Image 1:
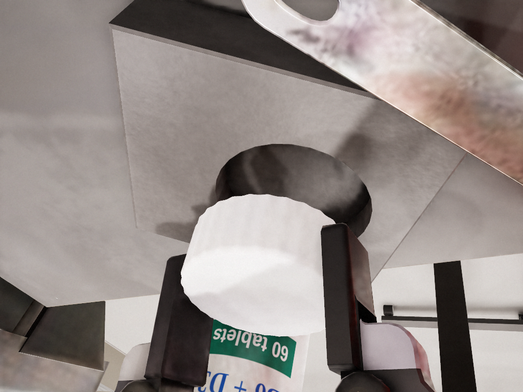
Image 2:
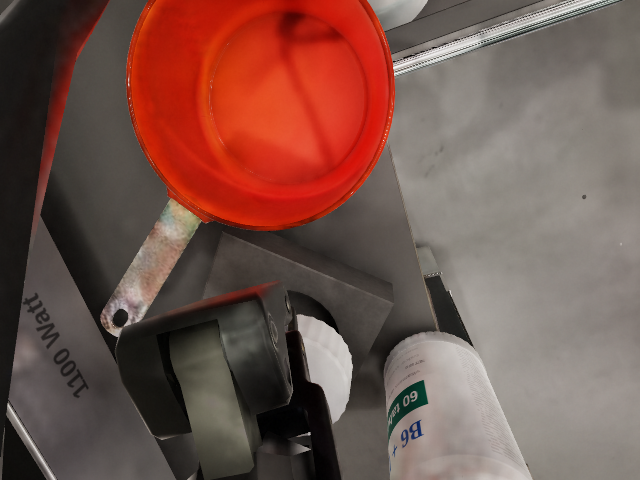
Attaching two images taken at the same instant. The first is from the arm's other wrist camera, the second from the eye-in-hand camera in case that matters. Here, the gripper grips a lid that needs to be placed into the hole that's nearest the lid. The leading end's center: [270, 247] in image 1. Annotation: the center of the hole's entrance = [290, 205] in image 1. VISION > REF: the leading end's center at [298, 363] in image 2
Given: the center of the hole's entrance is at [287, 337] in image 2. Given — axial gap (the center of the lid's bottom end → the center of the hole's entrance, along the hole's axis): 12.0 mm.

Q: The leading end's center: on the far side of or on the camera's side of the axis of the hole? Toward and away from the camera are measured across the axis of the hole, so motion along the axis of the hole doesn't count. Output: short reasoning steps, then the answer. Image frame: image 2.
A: Image 2: leading end at [298, 363], hole at [287, 337]
Image 1: leading end at [270, 247], hole at [290, 205]
Let g be the gap along the axis, d the offset away from image 2's camera, and s the offset to the right in image 2
s ≈ 9.0 mm
In image 2 it looks 9.3 mm out along the axis: 0.57 g + 0.82 d - 0.03 s = 9.3
In image 1 it looks 15.0 mm out along the axis: 0.75 g + 0.01 d + 0.66 s = 15.0
Solving: g = 12.0 mm, d = 3.3 mm
So: far side
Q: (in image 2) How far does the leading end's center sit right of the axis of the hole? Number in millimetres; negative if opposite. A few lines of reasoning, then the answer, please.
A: Leading end at [298, 363], hole at [287, 337]
Gap along the axis ≈ 12.0 mm
Pushed straight in, it lands at [302, 349]
Its miss has a component of 18.1 px right
Scale that way ≈ 2.0 px/mm
Offset = 18.1 / 2.0 = 9.0 mm
So: 9.0
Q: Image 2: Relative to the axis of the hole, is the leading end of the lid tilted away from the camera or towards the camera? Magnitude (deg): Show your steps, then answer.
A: If it were straight, the lid would be seen about 37° from end-on
It's seen about 34° from end-on
Its tail end leans 37 - 34 = 3° towards the camera, so its leading end points away from the camera
So: away, 3 degrees
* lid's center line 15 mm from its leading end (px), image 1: [263, 287]
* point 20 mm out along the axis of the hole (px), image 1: [279, 254]
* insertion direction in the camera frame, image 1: [0.22, -0.71, 0.67]
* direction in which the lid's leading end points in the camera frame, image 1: [0.16, -0.72, 0.68]
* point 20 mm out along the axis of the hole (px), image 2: [278, 361]
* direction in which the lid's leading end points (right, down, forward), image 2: [0.12, -0.26, 0.96]
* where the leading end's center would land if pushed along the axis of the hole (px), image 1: [277, 220]
